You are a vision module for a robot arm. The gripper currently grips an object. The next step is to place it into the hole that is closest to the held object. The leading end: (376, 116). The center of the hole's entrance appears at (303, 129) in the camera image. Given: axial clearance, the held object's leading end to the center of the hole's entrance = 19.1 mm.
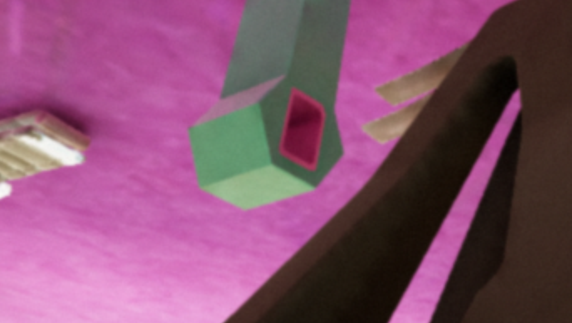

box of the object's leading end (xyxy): [359, 87, 392, 145]
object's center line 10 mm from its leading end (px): (419, 95)
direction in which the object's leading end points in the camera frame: [-0.76, 0.39, 0.52]
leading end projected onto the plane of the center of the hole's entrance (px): (294, 143)
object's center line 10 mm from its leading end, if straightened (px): (423, 100)
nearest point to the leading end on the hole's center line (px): (383, 101)
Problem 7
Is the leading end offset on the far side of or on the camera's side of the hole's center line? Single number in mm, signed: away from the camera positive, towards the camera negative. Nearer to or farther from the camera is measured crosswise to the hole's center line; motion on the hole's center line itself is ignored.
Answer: -3
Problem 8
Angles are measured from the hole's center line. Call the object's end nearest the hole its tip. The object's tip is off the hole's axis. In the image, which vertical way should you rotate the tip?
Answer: Up
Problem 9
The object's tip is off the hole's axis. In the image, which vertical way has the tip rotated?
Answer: Down
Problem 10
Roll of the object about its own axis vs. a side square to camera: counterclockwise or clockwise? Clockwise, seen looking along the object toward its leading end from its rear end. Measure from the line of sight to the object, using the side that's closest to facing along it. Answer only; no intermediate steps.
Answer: counterclockwise
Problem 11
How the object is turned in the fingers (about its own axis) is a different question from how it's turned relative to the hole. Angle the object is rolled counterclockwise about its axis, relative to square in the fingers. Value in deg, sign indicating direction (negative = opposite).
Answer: -2.2
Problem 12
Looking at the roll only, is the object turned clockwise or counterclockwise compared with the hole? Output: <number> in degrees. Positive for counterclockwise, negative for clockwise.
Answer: -11.2
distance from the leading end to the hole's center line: 4 mm
